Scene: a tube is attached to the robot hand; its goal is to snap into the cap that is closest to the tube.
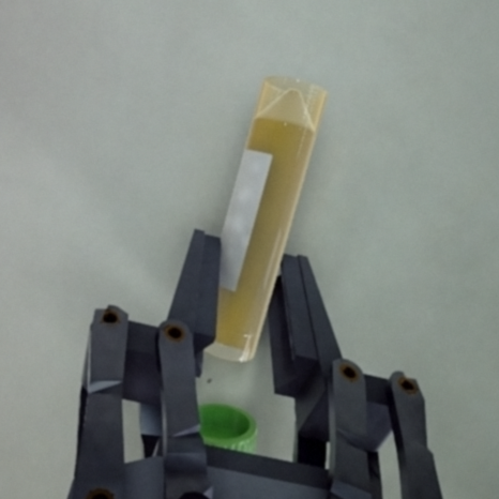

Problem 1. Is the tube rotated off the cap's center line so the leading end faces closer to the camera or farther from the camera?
Farther
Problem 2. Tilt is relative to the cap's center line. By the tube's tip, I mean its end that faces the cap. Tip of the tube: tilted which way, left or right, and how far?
11° to the left
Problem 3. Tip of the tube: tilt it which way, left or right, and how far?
11° to the right
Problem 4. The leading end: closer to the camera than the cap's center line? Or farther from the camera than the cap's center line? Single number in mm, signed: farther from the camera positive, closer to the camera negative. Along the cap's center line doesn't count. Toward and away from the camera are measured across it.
-1.9
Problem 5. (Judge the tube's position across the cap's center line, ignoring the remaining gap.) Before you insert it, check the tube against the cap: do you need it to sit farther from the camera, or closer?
Farther
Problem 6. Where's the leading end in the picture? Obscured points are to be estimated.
(223, 346)
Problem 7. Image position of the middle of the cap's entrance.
(218, 421)
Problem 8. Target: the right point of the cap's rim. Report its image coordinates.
(250, 424)
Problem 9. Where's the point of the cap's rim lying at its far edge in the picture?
(219, 406)
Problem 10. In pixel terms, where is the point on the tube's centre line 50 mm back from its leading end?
(253, 237)
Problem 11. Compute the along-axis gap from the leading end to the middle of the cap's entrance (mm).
34.7 mm
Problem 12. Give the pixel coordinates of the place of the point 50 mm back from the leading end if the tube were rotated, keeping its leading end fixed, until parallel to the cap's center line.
(230, 233)
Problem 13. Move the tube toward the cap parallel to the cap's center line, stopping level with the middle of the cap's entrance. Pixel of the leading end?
(218, 423)
